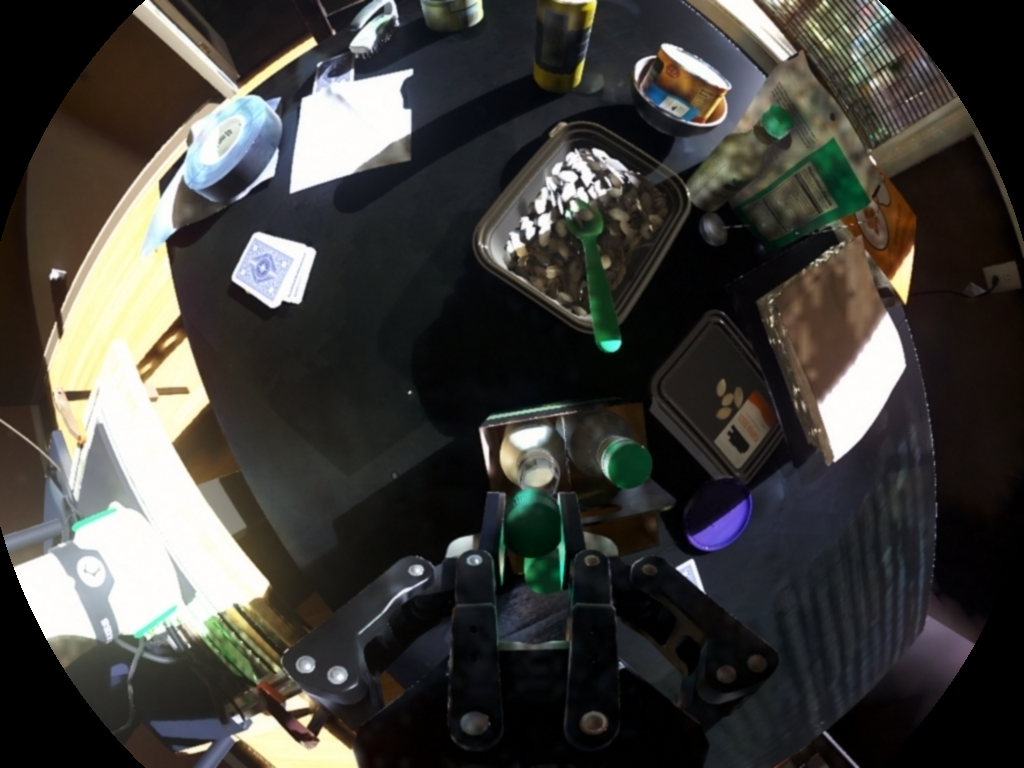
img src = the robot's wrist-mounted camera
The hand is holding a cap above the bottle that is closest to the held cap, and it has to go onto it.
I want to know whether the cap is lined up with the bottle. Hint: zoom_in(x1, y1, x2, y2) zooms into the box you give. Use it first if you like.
zoom_in(460, 430, 580, 550)
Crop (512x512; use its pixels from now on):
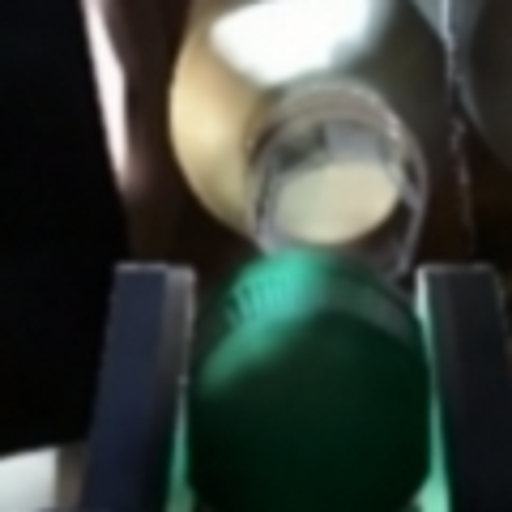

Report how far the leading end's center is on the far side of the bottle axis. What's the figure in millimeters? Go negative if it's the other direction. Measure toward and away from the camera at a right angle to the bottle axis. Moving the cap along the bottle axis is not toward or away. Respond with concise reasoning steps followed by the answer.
Leading end at [305, 361], bottle at [342, 226]
Gap along the axis ≈ 36.0 mm
Pushed straight on, it lands at [293, 256]
Its miss has a component of 22.0 px away from the camera
Scale that way ≈ 7.61 px/mm
Offset = 22.0 / 7.61 = 2.9 mm
=> 2.9

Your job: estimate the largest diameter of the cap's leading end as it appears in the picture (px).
246 px

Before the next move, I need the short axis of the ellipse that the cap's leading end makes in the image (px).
218 px

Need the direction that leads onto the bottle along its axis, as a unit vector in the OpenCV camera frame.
[0.01, -0.02, 1.00]

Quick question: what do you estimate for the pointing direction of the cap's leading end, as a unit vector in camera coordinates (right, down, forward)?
[0.04, -0.06, 1.00]

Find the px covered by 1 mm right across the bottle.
8.1

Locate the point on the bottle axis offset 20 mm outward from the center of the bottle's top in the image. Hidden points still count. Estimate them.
[353, 276]

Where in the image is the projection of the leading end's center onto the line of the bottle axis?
[364, 325]
